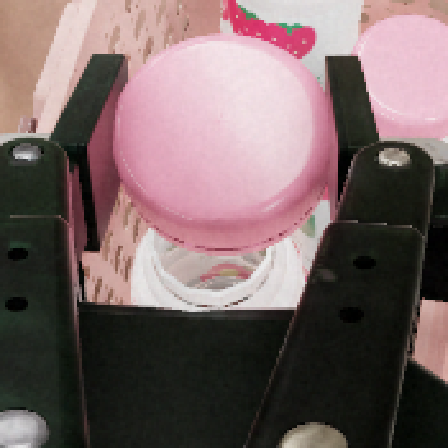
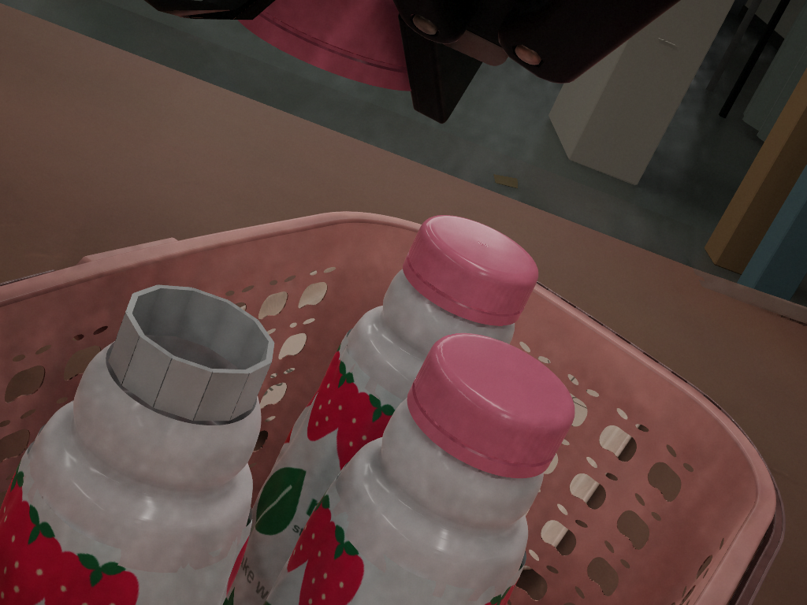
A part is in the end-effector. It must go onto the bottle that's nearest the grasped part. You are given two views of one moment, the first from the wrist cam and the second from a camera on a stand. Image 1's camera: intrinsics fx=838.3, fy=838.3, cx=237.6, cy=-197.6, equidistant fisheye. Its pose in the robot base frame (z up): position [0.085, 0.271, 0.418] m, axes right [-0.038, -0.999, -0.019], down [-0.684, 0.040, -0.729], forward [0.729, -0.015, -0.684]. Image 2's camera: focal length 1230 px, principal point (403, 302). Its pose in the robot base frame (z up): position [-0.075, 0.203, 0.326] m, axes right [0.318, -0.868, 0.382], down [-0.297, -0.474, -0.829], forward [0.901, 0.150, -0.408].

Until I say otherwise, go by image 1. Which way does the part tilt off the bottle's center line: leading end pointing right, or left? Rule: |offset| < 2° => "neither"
neither
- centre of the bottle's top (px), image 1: (210, 236)
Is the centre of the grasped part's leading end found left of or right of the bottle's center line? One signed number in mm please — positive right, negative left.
+5.5
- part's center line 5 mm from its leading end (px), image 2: (340, 19)
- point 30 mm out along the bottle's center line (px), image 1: (204, 201)
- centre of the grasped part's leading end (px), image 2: (331, 44)
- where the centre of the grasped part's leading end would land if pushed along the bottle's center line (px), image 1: (234, 258)
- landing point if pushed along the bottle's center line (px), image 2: (211, 349)
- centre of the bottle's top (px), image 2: (202, 327)
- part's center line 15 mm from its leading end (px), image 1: (221, 125)
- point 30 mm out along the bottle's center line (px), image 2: (246, 211)
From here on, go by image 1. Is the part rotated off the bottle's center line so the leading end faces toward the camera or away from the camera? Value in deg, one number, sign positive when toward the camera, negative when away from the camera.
+0.8
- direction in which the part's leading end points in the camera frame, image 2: [-0.37, 0.84, 0.39]
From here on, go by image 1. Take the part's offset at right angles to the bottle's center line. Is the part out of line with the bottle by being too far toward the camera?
Yes
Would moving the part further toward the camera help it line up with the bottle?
No
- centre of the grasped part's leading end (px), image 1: (225, 158)
